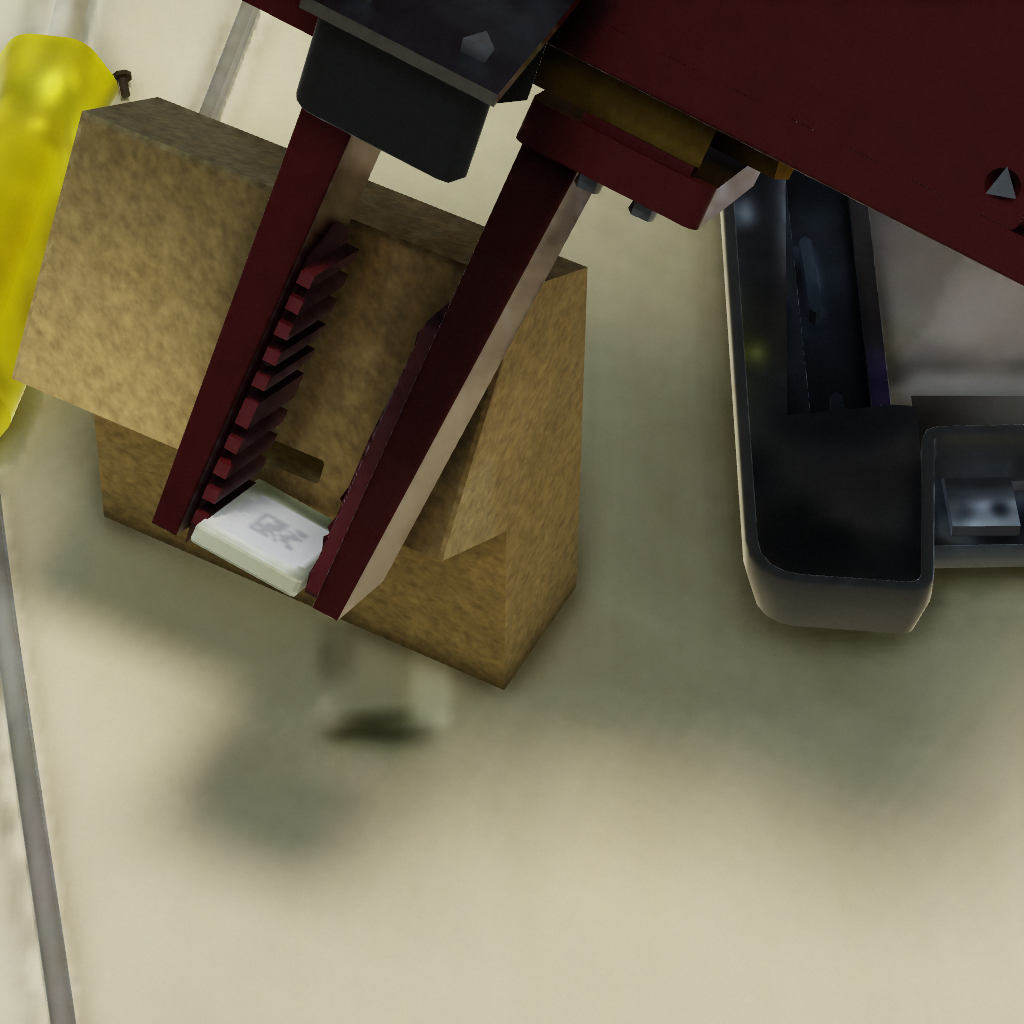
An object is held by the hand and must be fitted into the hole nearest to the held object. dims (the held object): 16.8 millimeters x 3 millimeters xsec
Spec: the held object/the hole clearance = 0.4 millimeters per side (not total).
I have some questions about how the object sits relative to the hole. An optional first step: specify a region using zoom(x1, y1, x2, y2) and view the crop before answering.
zoom(160, 360, 520, 720)
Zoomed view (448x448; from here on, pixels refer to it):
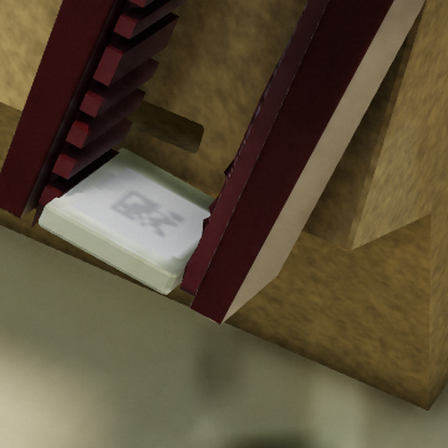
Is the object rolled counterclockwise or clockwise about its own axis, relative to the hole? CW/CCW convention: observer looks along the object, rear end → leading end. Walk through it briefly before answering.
Across its leading end, its midline runs from [117, 155] to [243, 225]
Matched to the hole, that would run from [114, 165] to [247, 215]
So it's rolled about 9° clockwise
Answer: Clockwise
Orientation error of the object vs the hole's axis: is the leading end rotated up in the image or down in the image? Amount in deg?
Up, 6°
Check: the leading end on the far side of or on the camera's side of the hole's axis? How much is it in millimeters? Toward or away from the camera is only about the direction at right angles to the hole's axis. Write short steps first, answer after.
Leading end at [180, 190], hole at [136, 113]
Gap along the axis ≈ 7.7 mm
Pushed straight in, it lands at [209, 178]
Its miss has a component of 44.0 px towards the camera
Scale that way ≈ 7.62 px/mm
Offset = 44.0 / 7.62 = 5.8 mm
Answer: Camera's side, 5.8 mm
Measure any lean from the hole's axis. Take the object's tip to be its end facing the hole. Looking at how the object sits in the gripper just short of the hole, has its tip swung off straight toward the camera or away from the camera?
Its tip has swung 4° away from the camera.
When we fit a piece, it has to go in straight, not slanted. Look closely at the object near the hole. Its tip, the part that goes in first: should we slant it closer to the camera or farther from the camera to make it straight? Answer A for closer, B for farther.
A
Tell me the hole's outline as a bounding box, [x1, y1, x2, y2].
[67, 71, 205, 155]
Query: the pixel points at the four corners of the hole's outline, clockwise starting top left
[76, 71], [205, 126], [196, 155], [67, 100]
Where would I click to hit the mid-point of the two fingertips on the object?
[139, 231]
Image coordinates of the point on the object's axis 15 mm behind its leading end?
[137, 224]
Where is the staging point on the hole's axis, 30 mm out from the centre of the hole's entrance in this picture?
[17, 157]
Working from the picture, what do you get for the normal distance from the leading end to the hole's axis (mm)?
11.7 mm
